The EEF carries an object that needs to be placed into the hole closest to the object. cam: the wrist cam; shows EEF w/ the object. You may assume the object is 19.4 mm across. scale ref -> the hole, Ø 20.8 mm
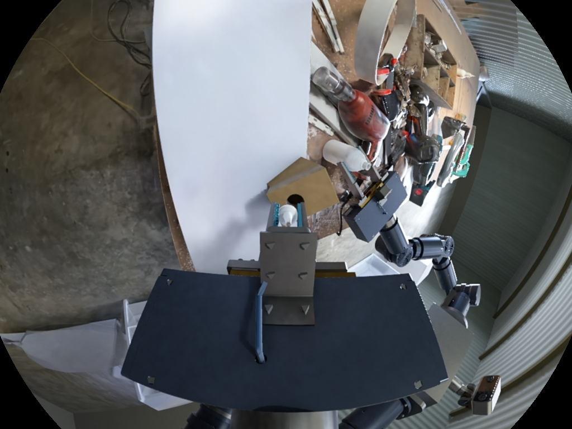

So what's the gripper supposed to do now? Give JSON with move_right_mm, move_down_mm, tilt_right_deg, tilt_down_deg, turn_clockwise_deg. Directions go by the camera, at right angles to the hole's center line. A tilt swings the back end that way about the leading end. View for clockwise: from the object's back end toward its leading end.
{"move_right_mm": 8.6, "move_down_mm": -3.4, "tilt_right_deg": -1, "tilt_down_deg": 12, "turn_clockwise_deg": 0}

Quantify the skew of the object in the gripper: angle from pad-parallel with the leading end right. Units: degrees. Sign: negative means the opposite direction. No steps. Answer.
0

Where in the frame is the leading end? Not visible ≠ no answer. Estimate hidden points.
[287, 214]

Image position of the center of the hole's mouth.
[295, 202]

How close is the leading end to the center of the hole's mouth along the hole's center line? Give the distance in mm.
Can't tell exactly when looking along the axis: probably 17 to 42 mm. A side view would settle it.

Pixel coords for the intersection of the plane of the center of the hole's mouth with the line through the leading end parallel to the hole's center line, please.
[287, 205]

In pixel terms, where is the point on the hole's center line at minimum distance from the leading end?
[296, 211]
